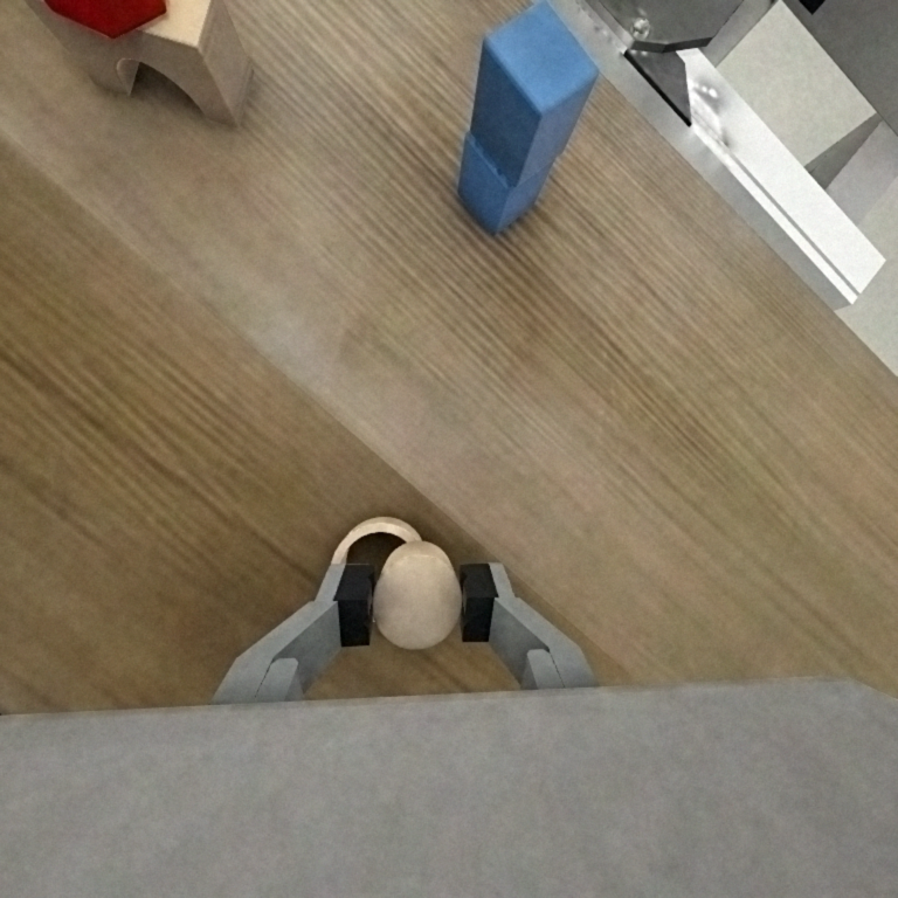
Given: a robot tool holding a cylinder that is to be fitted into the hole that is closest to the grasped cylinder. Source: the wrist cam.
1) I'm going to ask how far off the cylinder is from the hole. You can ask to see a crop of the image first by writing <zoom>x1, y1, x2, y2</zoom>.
<zoom>270, 440, 560, 730</zoom>
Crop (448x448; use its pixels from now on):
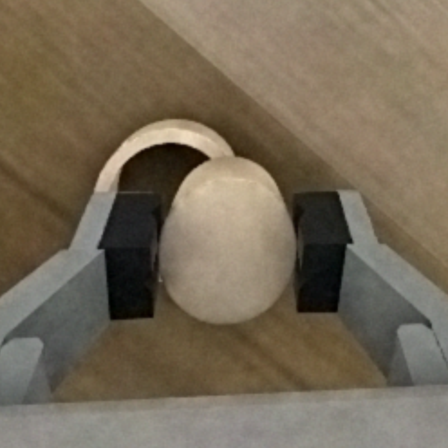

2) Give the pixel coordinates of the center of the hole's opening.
(168, 204)

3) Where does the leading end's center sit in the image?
(228, 211)

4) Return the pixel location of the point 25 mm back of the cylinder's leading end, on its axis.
(228, 244)

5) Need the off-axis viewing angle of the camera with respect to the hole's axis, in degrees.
21 deg

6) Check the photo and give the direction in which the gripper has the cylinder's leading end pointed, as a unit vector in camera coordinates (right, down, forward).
[-0.10, 0.13, 0.99]

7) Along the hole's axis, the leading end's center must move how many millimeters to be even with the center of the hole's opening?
2.3 mm

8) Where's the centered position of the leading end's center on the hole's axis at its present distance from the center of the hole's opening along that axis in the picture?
(167, 207)

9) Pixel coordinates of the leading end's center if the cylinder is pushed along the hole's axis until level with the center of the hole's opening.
(228, 208)

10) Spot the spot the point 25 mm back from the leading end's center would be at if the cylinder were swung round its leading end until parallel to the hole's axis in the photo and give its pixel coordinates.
(228, 256)

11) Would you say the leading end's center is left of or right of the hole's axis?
right

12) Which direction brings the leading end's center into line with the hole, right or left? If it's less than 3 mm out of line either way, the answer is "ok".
left

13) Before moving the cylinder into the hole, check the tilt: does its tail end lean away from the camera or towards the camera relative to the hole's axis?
towards

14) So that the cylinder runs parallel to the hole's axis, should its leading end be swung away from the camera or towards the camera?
towards
